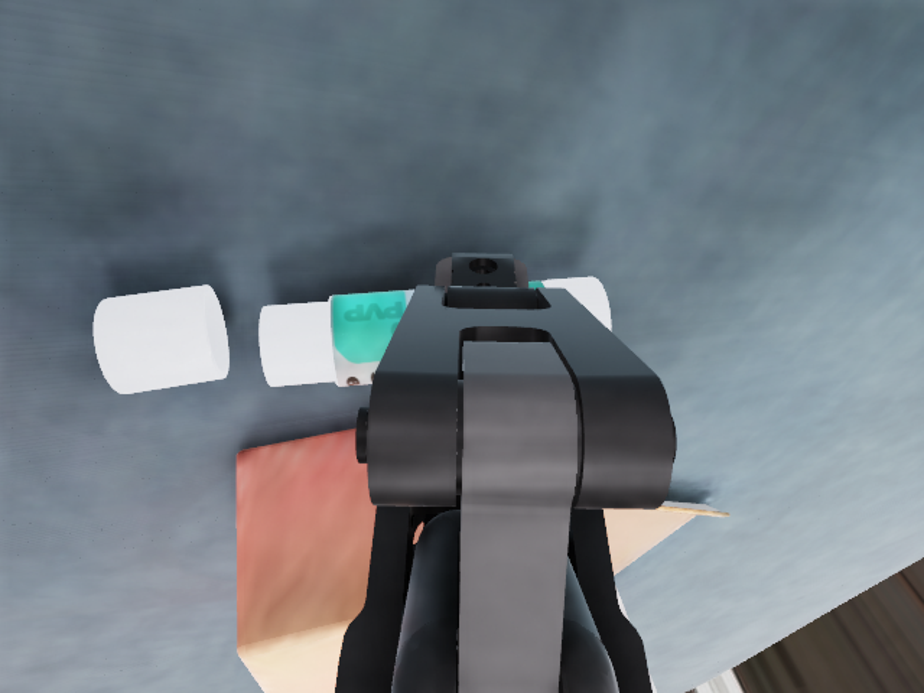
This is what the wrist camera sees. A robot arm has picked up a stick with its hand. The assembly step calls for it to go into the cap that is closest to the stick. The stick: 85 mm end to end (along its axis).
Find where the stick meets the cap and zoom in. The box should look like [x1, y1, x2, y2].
[140, 230, 450, 540]
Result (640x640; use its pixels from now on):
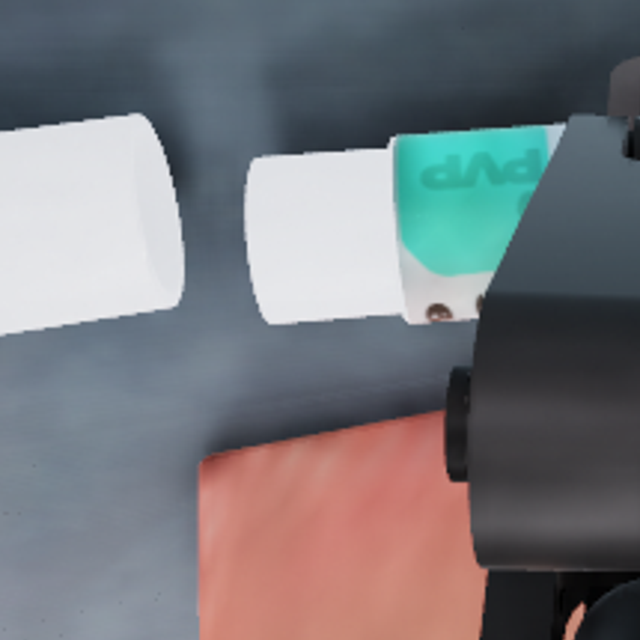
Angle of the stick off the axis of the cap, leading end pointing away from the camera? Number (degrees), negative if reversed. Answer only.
4
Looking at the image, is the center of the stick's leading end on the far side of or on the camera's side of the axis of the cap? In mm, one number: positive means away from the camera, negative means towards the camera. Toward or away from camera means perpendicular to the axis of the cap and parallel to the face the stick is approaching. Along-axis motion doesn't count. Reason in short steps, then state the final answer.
Leading end at (264, 241), cap at (158, 210)
Gap along the axis ≈ 11.8 mm
Pushed straight in, it lands at (163, 256)
Its miss has a component of 3.1 px towards the camera
Scale that way ≈ 1.79 px/mm
Offset = 3.1 / 1.79 = 1.7 mm
Answer: -1.7
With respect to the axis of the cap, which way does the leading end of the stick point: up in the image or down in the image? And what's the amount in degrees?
4 deg up
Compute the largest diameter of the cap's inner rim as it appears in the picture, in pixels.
170
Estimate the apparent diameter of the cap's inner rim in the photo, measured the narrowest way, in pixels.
36
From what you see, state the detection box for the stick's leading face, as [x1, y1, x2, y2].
[244, 158, 282, 324]
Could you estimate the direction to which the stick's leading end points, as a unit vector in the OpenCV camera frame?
[-0.99, 0.08, -0.11]
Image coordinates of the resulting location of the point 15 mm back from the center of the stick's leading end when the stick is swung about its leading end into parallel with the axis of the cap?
(389, 221)
